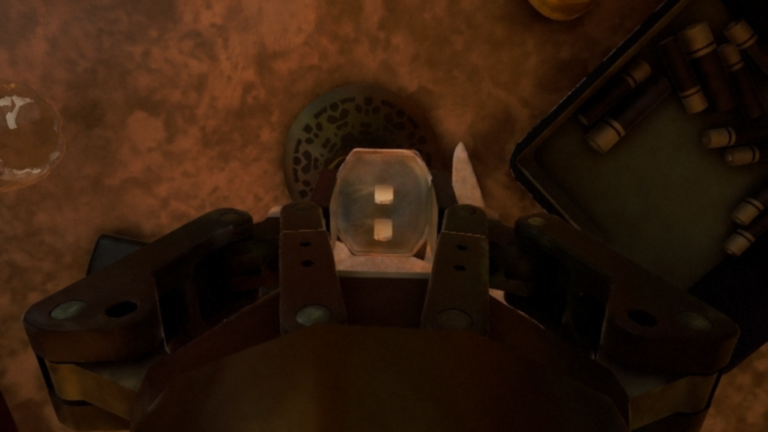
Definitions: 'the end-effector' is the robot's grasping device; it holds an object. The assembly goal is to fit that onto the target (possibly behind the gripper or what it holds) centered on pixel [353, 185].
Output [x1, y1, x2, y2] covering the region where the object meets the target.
[250, 80, 510, 340]
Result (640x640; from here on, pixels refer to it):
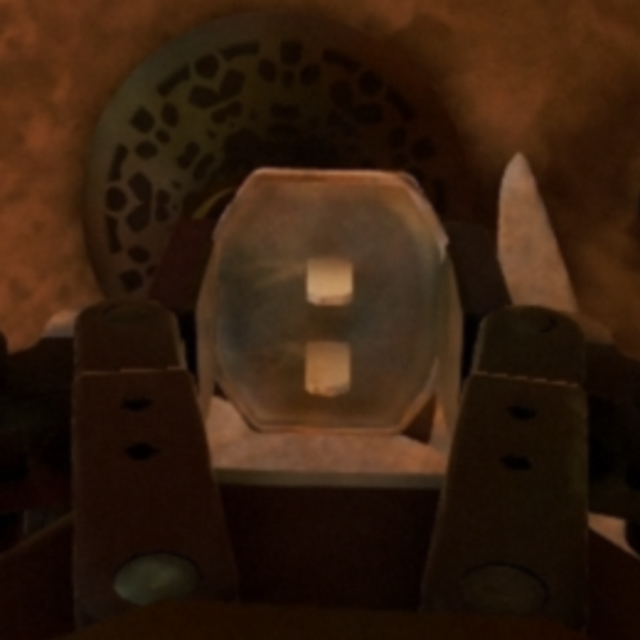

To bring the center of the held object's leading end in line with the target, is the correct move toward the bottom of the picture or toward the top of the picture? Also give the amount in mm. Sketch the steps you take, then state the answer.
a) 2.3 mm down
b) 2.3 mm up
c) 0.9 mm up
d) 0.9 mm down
Leading end at (329, 302), target at (254, 259)
Gap along the axis ≈ 30.1 mm
Pushed straight on, it lands at (329, 273)
Its miss has a component of 13.1 px toward the bottom of the picture
Scale that way ≈ 5.78 px/mm
Offset = 13.1 / 5.78 = 2.3 mm
Answer: b

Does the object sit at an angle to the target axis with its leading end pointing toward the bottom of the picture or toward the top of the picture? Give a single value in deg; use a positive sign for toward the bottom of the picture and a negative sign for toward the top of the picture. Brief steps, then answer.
Leading end at (329, 302)
10 mm back along its center line: (328, 324)
If it were straight, that would be at (328, 314)
The difference has a component of 9.7 px toward the bottom of the picture
At about 7.08 px/mm, that's 9.7 / 7.08 = 1.4 mm
Its back end leans asin(1.4 / 10) = 8° that way, so its leading end points toward the top of the picture
Answer: -8

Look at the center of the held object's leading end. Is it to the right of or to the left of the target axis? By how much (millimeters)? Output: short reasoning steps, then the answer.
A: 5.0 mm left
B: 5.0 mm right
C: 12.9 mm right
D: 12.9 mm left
Leading end at (329, 302), target at (254, 259)
Gap along the axis ≈ 30.1 mm
Pushed straight on, it lands at (329, 273)
Its miss has a component of 75.3 px to the right
Scale that way ≈ 5.83 px/mm
Offset = 75.3 / 5.83 = 12.9 mm
Answer: C
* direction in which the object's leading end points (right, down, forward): [0.00, -0.33, 0.95]
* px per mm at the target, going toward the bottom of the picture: 5.8
